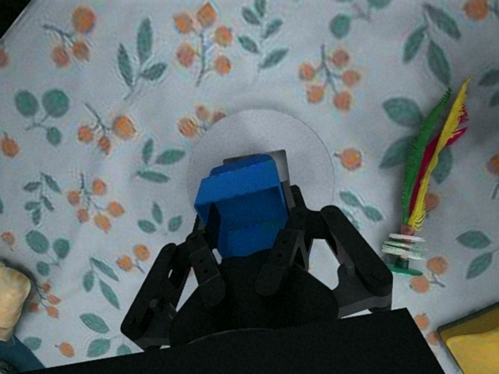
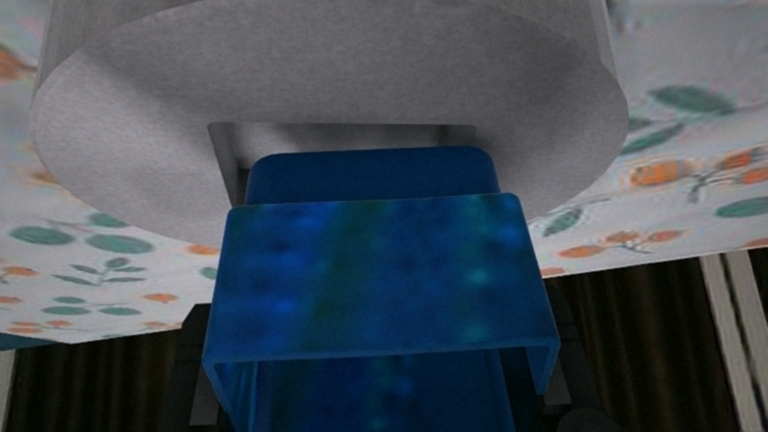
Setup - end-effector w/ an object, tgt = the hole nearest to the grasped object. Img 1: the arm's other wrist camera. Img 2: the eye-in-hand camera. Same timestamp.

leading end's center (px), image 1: (248, 188)
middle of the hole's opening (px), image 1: (258, 185)
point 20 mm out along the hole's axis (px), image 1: (257, 189)
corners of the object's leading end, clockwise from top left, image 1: (206, 169), (271, 151), (285, 204), (228, 218)
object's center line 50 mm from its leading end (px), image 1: (248, 224)
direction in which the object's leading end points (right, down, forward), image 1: [-0.02, -0.53, 0.85]
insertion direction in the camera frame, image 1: [0.09, -0.18, 0.98]
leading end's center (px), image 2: (374, 233)
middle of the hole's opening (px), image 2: (340, 179)
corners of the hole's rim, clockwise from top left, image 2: (204, 121), (481, 125), (431, 219), (236, 220)
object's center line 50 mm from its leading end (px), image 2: (383, 413)
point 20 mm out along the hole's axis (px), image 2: (342, 251)
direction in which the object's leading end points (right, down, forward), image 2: [-0.05, -0.73, 0.68]
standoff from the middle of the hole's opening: 14.6 mm
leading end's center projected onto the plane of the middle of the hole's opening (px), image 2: (372, 182)
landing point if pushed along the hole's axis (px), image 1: (249, 185)
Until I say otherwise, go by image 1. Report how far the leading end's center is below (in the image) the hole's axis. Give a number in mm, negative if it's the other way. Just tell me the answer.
-0.1
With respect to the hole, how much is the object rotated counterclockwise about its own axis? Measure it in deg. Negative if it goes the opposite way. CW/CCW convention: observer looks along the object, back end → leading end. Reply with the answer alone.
6
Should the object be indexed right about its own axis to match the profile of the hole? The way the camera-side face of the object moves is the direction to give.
yes
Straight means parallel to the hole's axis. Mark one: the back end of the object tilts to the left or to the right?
right
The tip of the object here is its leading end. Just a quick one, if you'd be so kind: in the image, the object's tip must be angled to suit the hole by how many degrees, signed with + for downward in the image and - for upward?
+22°
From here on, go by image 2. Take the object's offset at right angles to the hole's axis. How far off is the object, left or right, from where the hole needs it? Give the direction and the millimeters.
8.4 mm right
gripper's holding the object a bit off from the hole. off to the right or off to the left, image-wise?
to the right
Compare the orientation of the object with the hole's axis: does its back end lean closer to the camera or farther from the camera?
closer
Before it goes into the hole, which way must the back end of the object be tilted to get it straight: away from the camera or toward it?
The back end must be tilted 23° away from the camera.
